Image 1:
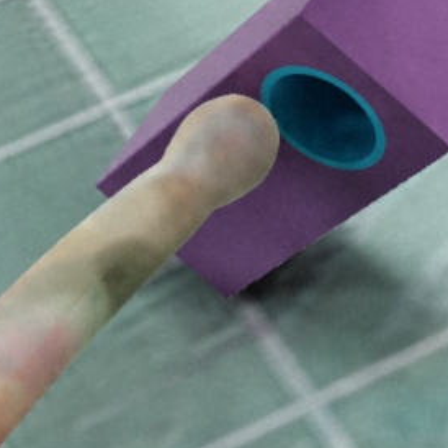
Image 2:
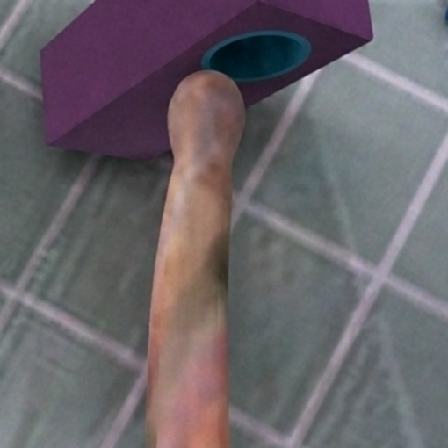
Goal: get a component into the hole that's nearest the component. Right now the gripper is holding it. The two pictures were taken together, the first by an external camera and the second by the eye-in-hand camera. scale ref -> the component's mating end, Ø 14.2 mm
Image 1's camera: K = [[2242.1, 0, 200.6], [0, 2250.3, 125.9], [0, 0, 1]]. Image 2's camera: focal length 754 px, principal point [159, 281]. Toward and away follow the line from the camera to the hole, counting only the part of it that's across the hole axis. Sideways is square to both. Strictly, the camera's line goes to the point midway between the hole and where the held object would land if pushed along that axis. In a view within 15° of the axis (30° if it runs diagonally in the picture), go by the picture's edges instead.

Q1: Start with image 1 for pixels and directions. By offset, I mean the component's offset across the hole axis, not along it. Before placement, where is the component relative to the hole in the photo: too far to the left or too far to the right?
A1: It's too far to the left.
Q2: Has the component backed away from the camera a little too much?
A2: Yes
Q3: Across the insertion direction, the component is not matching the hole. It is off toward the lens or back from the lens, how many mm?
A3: Back from the lens, 5 mm.
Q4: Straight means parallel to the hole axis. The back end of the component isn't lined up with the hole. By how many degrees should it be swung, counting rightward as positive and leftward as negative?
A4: +7°
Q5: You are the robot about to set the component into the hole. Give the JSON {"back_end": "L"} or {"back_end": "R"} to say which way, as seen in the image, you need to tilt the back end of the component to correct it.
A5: {"back_end": "R"}
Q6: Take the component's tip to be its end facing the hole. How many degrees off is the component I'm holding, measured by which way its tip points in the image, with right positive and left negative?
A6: 7°
